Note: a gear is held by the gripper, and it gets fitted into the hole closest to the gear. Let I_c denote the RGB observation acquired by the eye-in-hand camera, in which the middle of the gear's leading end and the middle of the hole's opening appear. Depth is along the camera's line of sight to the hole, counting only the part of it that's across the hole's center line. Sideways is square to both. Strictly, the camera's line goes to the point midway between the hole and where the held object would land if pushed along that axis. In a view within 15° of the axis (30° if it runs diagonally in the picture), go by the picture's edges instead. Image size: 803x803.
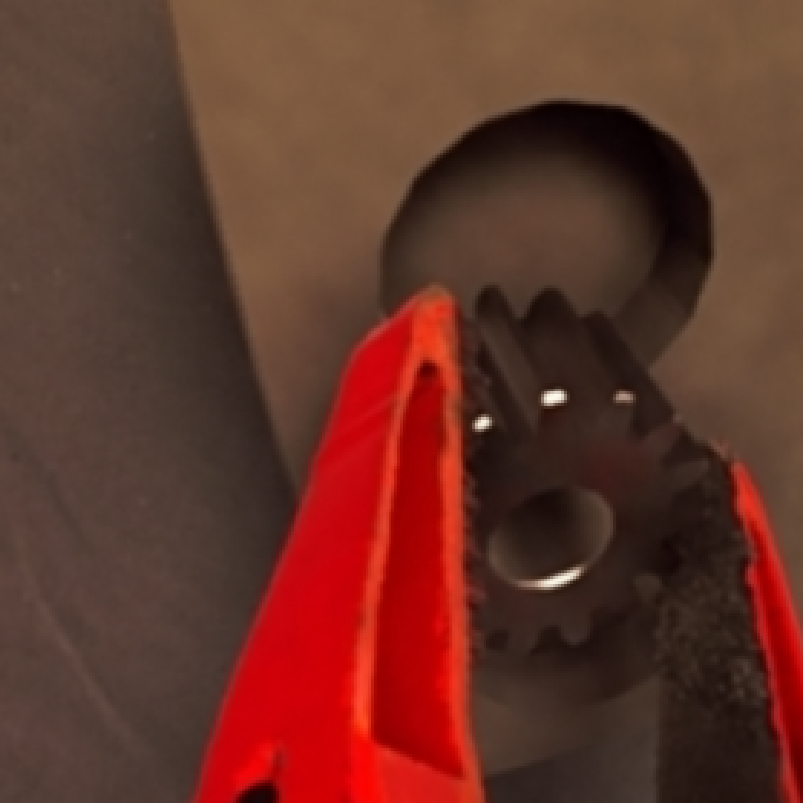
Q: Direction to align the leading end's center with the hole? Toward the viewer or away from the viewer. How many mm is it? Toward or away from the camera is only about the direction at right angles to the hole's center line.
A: toward, 14 mm
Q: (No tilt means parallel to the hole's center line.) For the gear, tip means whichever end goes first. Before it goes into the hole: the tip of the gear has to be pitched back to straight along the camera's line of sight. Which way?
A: Away from the lens
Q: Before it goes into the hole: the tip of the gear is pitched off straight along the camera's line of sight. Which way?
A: Toward the lens
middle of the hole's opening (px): (552, 269)
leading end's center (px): (491, 417)
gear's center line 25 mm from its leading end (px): (550, 537)
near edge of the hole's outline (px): (475, 125)
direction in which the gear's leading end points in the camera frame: [-0.33, -0.52, 0.79]
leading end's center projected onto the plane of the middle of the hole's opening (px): (485, 405)
